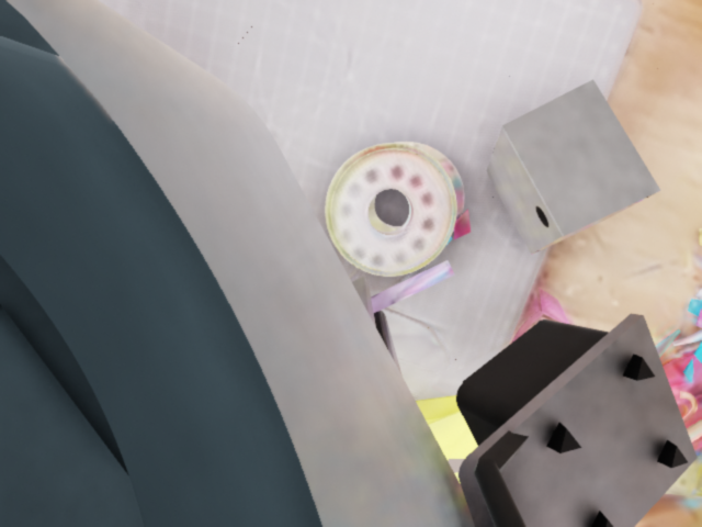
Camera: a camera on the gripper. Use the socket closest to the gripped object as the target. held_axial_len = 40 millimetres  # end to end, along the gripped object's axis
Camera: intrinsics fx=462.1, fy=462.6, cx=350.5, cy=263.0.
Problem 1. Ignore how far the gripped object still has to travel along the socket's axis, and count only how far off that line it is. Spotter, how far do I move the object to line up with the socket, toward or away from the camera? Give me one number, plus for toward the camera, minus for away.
-4.4 mm

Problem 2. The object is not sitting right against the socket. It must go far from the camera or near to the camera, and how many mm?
Far from the camera, by 4.4 mm.
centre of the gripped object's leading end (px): [451, 267]
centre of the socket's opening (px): [542, 216]
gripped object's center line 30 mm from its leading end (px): [375, 303]
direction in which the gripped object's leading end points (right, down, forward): [0.89, -0.44, -0.14]
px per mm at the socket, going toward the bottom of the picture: 2.8
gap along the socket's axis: 36.6 mm
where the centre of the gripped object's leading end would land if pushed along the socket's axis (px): [548, 221]
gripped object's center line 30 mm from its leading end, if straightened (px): [375, 303]
